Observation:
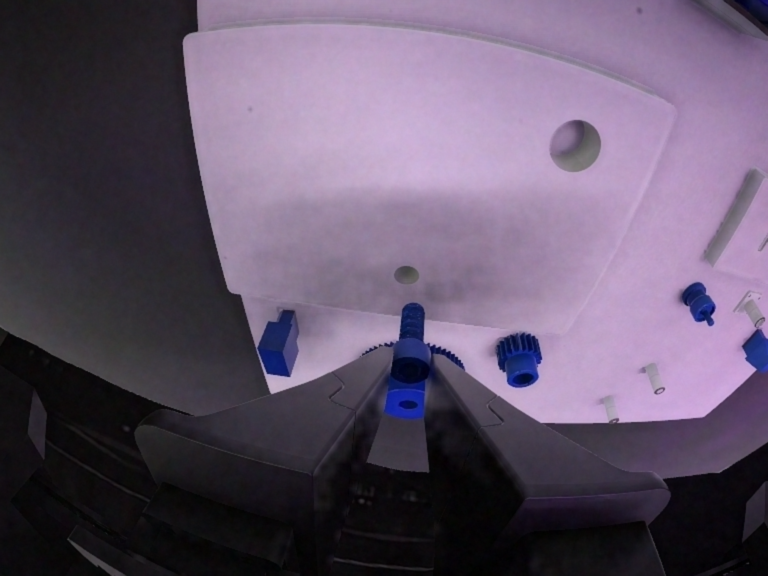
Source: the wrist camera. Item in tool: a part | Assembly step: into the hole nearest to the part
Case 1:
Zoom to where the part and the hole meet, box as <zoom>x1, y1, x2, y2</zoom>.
<zoom>350, 240, 500, 390</zoom>
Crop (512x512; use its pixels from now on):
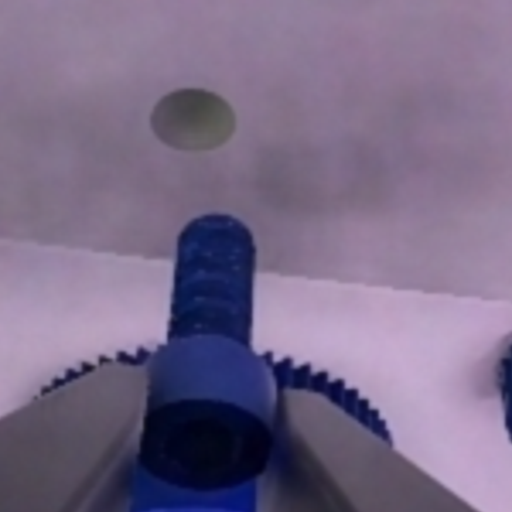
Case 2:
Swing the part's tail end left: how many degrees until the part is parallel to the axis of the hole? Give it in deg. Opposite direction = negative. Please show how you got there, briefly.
Leading end at (216, 244)
20 mm back along its center line: (210, 379)
If it were straight, that would be at (208, 396)
The difference has a component of 0.8 px right
At about 10.59 px/mm, that's 0.8 / 10.59 = 0.1 mm
Its tail end leans asin(0.1 / 20) = 0° that way
Answer: 0
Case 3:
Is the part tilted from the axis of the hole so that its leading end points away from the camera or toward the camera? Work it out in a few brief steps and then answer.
Leading end at (216, 244)
20 mm back along its center line: (210, 379)
If it were straight, that would be at (208, 396)
The difference has a component of 16.3 px toward the camera
At about 6.27 px/mm, that's 16.3 / 6.27 = 2.6 mm
Its tail end leans asin(2.6 / 20) = 7° that way, so its leading end points away from the camera
Answer: away
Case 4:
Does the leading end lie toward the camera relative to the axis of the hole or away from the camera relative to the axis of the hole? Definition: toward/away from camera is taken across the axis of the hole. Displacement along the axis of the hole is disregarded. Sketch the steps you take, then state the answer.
Leading end at (216, 244), hole at (193, 122)
Gap along the axis ≈ 9.5 mm
Pushed straight in, it lands at (219, 181)
Its miss has a component of 57.3 px away from the camera
Scale that way ≈ 6.74 px/mm
Offset = 57.3 / 6.74 = 8.5 mm
Answer: away
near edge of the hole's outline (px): (194, 90)
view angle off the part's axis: 39°
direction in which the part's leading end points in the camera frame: [0.09, -0.58, 0.81]
